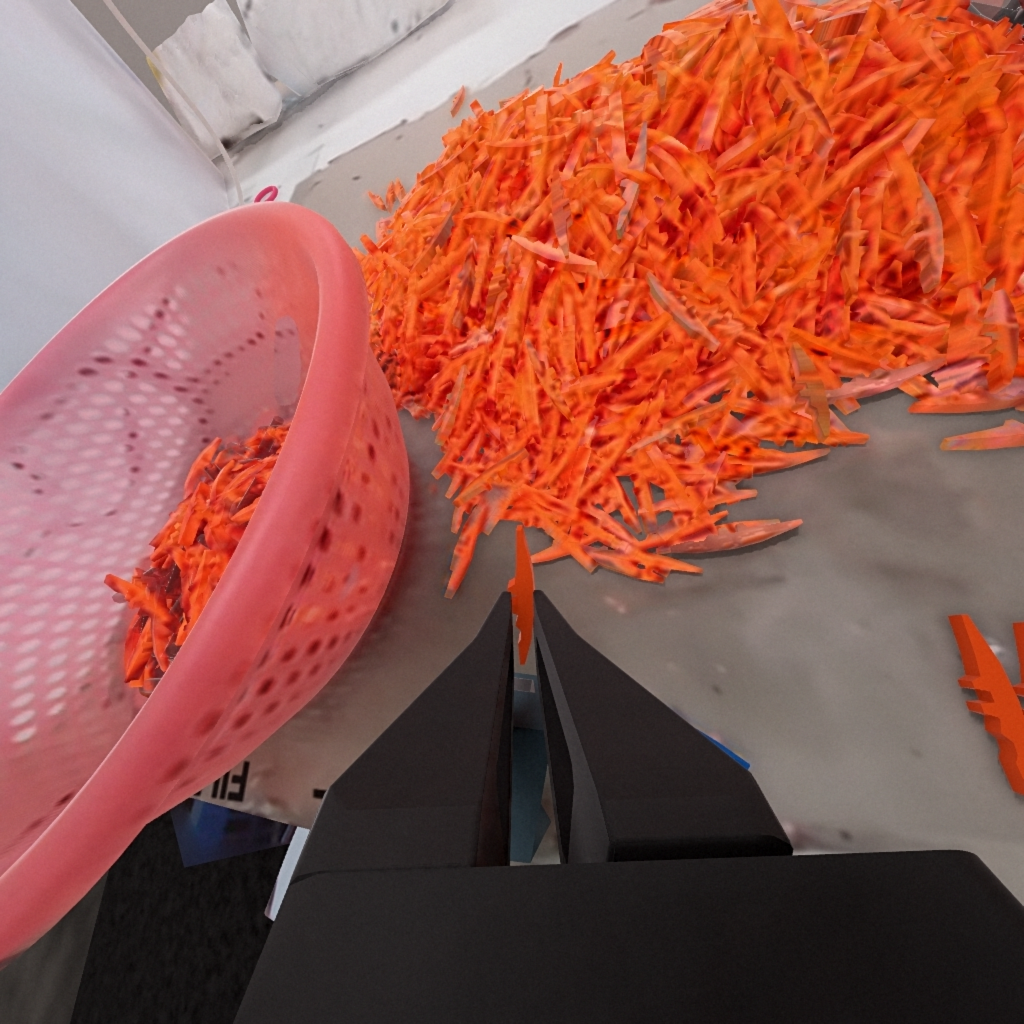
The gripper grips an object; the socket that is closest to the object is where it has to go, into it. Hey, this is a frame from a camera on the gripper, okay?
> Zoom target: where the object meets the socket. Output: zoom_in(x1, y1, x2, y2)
zoom_in(410, 550, 630, 770)
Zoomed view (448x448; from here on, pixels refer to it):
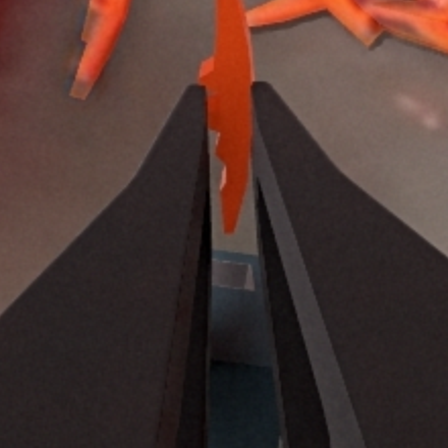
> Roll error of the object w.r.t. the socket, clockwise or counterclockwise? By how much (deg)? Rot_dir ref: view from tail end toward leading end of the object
Clockwise, 7°
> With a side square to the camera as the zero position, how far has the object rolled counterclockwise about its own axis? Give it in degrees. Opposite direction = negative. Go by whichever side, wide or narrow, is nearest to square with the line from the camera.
-4
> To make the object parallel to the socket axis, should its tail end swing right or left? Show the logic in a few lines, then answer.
Leading end at [230, 222]
30 mm back along its center line: [229, 62]
If it were straight, that would be at [259, 50]
The difference has a component of 27.2 px left
At about 6.13 px/mm, that's 27.2 / 6.13 = 4.4 mm
Its tail end leans asin(4.4 / 30) = 8° that way, so its leading end points right
=> Right
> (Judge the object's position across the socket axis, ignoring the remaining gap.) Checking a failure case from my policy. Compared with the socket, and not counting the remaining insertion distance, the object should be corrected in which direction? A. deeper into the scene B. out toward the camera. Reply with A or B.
A
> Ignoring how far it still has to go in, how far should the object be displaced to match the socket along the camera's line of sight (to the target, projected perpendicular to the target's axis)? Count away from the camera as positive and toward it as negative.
+7.2 mm
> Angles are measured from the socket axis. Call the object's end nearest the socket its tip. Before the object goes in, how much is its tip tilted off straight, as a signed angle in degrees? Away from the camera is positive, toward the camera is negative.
+14°
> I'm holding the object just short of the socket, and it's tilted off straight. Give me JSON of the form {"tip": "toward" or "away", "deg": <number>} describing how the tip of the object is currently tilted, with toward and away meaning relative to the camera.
{"tip": "away", "deg": 14}
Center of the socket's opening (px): [221, 272]
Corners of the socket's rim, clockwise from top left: [191, 257], [248, 265], [252, 289], [191, 281]
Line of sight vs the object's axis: 51°
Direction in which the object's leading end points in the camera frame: [0.02, 0.96, 0.27]
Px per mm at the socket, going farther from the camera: 3.0
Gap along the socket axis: 12.9 mm
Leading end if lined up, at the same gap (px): [232, 204]
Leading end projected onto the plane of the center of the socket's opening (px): [218, 295]
